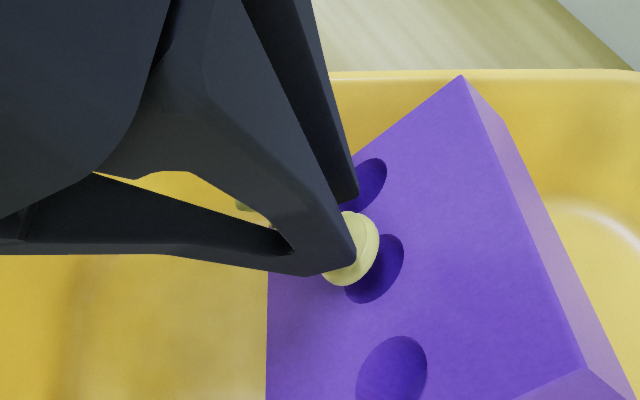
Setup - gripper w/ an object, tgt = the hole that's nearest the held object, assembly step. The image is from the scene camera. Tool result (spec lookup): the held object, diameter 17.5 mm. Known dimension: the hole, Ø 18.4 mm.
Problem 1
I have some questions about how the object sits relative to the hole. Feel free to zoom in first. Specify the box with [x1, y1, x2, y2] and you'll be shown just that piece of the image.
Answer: [310, 200, 440, 330]
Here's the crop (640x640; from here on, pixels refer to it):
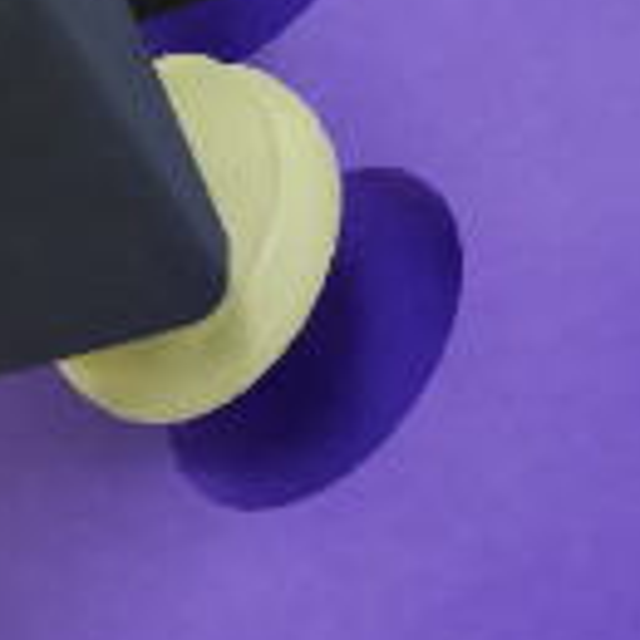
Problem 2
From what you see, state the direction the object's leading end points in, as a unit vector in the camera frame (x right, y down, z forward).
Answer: [0.70, 0.43, 0.57]
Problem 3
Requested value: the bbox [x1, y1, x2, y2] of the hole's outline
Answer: [167, 167, 462, 509]
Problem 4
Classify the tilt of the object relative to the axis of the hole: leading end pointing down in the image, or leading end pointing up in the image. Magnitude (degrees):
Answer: 5° up
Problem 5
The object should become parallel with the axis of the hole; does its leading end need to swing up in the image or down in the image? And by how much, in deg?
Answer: 5° down
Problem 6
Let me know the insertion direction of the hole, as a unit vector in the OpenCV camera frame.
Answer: [0.69, 0.52, 0.51]
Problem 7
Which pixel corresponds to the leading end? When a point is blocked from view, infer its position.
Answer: [206, 254]
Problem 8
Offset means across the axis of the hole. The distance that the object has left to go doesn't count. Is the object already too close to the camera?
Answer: No
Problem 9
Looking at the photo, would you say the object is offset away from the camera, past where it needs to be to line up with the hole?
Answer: Yes
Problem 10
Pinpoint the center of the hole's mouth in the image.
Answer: [310, 335]
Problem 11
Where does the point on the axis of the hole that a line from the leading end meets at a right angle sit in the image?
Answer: [229, 276]
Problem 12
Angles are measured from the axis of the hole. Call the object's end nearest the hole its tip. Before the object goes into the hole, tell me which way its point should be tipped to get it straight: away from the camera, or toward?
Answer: Toward
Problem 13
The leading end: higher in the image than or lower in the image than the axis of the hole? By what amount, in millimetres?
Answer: 0 mm
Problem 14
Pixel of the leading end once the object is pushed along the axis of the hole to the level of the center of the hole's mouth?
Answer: [286, 312]
